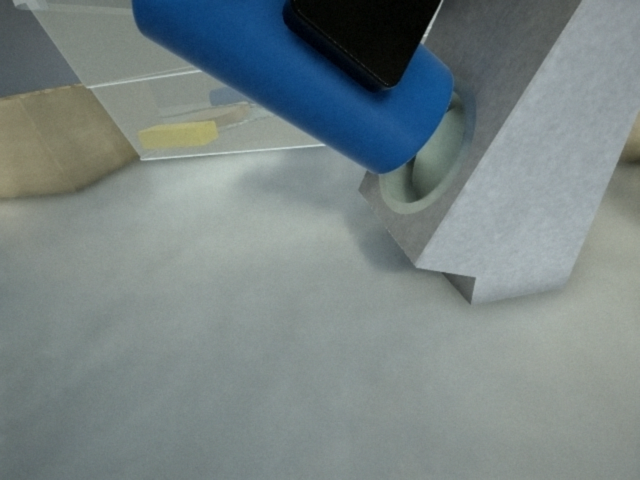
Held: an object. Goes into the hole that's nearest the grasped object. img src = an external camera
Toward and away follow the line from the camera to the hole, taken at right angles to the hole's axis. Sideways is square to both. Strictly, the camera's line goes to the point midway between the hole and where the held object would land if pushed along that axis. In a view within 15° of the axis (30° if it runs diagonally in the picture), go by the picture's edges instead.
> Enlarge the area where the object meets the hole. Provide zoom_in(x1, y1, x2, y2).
zoom_in(100, 0, 480, 380)
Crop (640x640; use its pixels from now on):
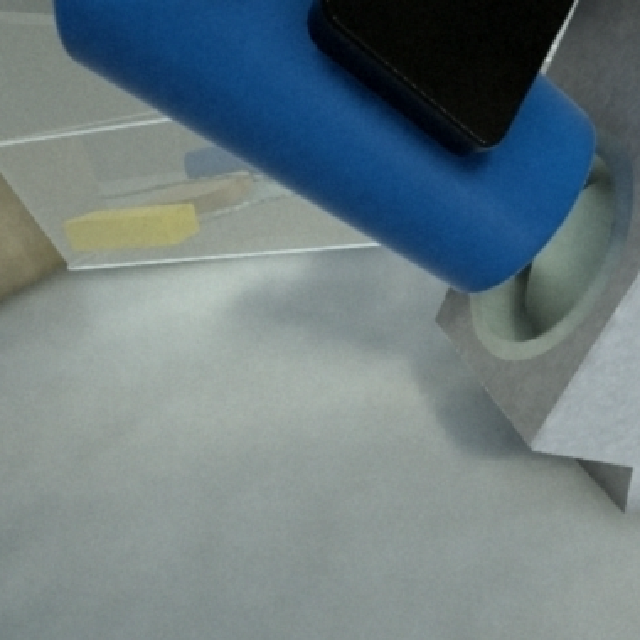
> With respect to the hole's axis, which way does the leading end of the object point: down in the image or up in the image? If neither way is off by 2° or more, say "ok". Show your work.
Leading end at (515, 208)
30 mm back along its center line: (341, 82)
If it were straight, that would be at (324, 136)
The difference has a component of 57.4 px up in the image
At about 8.96 px/mm, that's 57.4 / 8.96 = 6.4 mm
Its back end leans asin(6.4 / 30) = 12° that way, so its leading end points down in the image
Answer: Down
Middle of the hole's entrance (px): (535, 249)
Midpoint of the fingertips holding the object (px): (355, 130)
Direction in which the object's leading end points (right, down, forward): [0.84, 0.37, 0.40]
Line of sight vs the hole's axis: 56°
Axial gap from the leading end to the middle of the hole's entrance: 5.7 mm
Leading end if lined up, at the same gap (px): (505, 238)
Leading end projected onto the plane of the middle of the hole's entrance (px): (545, 220)
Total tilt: 13°
